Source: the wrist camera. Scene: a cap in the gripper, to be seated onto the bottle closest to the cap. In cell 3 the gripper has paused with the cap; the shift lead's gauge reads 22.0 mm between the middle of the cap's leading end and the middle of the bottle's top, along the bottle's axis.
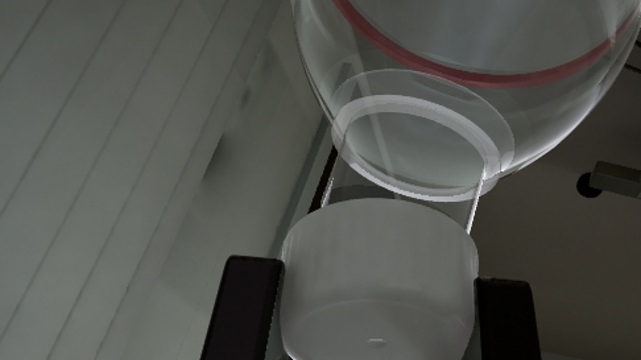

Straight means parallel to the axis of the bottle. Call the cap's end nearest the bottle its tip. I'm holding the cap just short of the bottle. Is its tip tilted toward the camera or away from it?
Away from the camera.

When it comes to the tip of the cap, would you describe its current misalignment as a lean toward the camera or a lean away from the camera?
Away

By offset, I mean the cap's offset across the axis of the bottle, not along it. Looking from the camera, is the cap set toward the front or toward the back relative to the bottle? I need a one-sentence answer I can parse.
It is set toward the front.

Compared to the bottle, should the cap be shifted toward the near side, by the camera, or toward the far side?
Toward the far side, 7.0 mm.

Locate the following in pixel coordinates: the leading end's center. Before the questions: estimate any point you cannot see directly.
[380, 262]

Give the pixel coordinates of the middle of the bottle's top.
[414, 158]

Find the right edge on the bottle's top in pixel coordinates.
[497, 185]

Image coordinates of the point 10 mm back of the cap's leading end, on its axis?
[377, 324]

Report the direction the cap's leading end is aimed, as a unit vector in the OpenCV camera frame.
[0.02, -0.81, 0.58]

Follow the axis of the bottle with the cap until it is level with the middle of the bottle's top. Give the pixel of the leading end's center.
[420, 135]

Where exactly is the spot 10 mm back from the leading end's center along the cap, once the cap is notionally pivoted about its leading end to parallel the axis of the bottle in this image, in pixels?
[359, 328]
